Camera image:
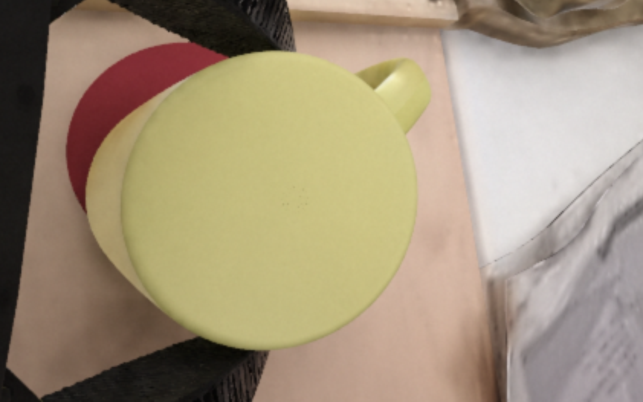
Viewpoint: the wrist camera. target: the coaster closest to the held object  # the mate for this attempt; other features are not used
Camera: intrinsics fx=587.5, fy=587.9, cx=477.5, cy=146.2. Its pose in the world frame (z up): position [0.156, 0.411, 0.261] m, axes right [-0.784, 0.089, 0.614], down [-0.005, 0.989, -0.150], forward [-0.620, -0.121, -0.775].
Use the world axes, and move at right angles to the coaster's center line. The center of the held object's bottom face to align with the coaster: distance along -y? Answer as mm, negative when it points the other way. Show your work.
Move right ≈ -0.3 mm, along [-0.99, 0.11, 0.00]
Move down in the image ≈ -16.9 mm, along [0.11, 0.99, 0.00]
y: -0.3 × 0.11 + -16.9 × 0.99 = -16.8 mm
Answer: 16.8

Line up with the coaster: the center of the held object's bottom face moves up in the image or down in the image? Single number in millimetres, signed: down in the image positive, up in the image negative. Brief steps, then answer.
Leading end at [205, 191], coaster at [203, 152]
Gap along the axis ≈ 7.4 mm
Pushed straight on, it lands at [200, 193]
Its miss has a component of 41.4 px down in the image
Scale that way ≈ 2.46 px/mm
Offset = 41.4 / 2.46 = 16.8 mm
Answer: -16.8

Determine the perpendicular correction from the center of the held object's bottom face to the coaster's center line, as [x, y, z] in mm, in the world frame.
[-1.6, -16.8, 0.0]

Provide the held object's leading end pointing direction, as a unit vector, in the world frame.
[-0.01, -0.12, -0.99]

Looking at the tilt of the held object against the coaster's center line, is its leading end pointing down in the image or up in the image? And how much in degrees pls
up, 7°

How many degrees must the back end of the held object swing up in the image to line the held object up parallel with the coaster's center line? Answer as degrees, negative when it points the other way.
7

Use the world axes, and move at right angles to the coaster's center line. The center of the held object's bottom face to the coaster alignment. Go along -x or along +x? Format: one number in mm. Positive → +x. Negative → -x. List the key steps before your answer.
Move right ≈ -0.3 mm, along [-0.99, 0.11, 0.00]
Move down in the image ≈ -16.9 mm, along [0.11, 0.99, 0.00]
x: -0.3 × -0.99 + -16.9 × 0.11 = -1.6 mm
Answer: -1.6
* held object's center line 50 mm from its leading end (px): [243, 196]
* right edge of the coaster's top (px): [312, 163]
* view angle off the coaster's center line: 16°
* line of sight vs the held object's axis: 13°
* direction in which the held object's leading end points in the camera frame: [-0.62, 0.03, 0.79]
